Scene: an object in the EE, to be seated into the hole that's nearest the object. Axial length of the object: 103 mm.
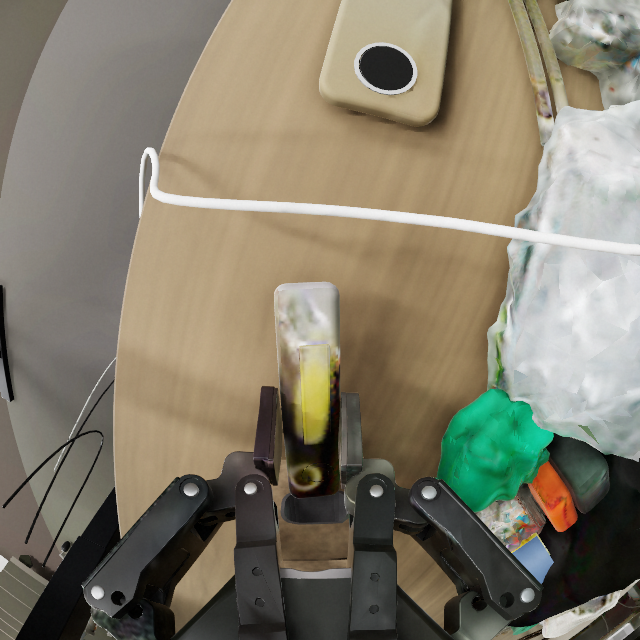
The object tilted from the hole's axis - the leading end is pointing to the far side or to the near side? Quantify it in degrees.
Near side, 1 degree
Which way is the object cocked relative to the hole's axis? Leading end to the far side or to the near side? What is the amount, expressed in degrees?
Near side, 1 degree
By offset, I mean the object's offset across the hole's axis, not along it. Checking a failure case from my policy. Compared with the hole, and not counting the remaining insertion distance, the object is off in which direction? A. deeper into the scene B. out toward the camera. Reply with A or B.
A
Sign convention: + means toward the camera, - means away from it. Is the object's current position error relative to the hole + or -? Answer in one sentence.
The error is -.
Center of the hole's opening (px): [316, 506]
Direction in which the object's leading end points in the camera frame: [0.02, 0.97, 0.23]
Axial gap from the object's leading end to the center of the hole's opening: 2.3 mm
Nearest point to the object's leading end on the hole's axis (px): [315, 503]
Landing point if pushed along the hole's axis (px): [314, 494]
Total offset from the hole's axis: 9.2 mm
